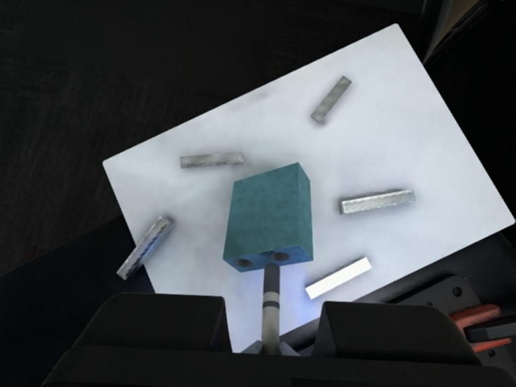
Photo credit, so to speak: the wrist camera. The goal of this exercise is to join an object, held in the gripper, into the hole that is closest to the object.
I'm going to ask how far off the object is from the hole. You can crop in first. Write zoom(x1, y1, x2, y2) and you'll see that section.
zoom(220, 210, 320, 310)
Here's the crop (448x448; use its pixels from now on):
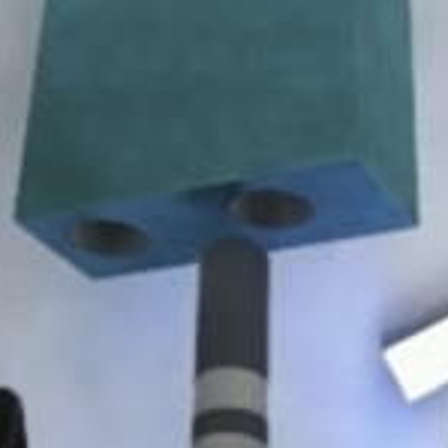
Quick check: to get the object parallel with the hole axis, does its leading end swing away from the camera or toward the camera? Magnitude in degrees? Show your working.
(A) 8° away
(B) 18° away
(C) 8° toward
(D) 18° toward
If it were straight, the object would be seen about 66° from end-on
It's seen about 58° from end-on
Its rear end leans 66 - 58 = 8° toward the camera, so its leading end points away from the camera
=> C
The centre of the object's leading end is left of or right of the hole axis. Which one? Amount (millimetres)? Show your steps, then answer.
Leading end at (234, 254), hole at (270, 209)
Gap along the axis ≈ 6.6 mm
Pushed straight in, it lands at (236, 207)
Its miss has a component of 34.4 px left
Scale that way ≈ 7.54 px/mm
Offset = 34.4 / 7.54 = 4.6 mm
=> left, 4.6 mm
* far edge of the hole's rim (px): (269, 228)
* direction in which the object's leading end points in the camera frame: [0.05, -0.71, 0.71]
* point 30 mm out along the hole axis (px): (264, 440)
